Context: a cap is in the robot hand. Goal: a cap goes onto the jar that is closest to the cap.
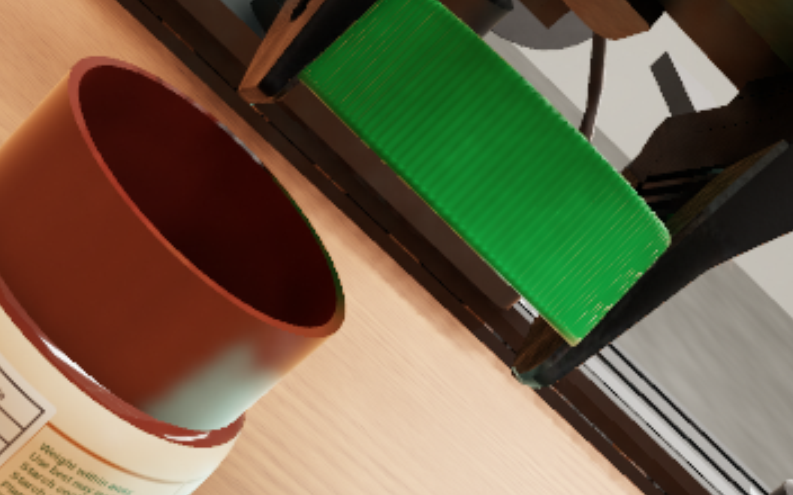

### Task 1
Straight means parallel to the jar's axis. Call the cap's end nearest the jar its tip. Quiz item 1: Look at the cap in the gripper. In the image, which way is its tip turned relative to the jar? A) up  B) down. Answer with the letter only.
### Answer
B
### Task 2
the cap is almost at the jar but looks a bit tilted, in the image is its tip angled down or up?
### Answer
its tip is angled down.
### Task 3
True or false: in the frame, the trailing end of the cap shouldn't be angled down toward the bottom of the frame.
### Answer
False
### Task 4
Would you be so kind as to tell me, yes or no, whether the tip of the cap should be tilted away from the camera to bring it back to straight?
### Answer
Yes
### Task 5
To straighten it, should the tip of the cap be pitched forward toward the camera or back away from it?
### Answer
The tip should be pitched back away from the camera.
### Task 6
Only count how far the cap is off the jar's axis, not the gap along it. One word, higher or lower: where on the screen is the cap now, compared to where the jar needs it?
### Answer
lower
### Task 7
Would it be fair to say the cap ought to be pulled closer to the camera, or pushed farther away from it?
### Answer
pulled
